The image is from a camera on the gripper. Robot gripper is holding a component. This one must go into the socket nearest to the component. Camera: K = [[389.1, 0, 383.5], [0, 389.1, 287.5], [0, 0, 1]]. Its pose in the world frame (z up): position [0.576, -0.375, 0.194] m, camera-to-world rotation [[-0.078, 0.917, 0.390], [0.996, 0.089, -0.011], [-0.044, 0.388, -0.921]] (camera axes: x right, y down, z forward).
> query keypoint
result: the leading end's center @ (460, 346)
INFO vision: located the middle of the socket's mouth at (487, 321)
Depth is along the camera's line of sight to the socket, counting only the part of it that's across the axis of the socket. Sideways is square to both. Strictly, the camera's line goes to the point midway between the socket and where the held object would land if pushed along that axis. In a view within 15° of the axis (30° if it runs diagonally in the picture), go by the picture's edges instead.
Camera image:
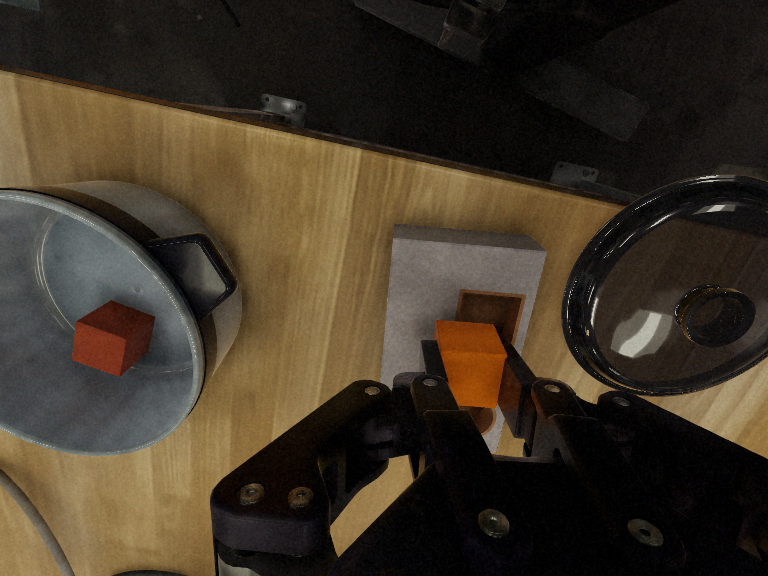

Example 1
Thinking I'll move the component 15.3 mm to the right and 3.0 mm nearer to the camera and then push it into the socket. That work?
Yes. It's already straight, so go ahead.
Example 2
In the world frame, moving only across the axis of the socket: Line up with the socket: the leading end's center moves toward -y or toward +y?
+y
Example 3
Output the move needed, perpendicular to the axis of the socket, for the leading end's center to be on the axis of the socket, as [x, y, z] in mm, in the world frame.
[-9.3, 12.5, 0.0]
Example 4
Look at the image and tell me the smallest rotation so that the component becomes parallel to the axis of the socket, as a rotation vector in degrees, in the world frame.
[0, 0, 0]
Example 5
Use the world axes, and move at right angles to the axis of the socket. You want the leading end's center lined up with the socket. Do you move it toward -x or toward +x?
-x
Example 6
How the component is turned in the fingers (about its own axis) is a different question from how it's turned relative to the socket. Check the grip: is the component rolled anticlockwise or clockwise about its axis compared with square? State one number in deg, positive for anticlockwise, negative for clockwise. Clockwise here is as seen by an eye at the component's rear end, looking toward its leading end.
-1.6
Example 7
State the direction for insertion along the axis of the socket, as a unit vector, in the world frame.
[0.00, 0.00, -1.00]
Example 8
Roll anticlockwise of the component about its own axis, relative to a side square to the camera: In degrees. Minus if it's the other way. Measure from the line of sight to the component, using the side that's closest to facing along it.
-20.3
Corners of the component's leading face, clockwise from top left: (436, 319), (493, 323), (484, 372), (429, 368)
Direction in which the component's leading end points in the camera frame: [0.05, -0.38, 0.92]
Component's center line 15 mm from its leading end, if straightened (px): (465, 365)
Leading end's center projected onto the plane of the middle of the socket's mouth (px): (458, 336)
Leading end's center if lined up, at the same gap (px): (491, 331)
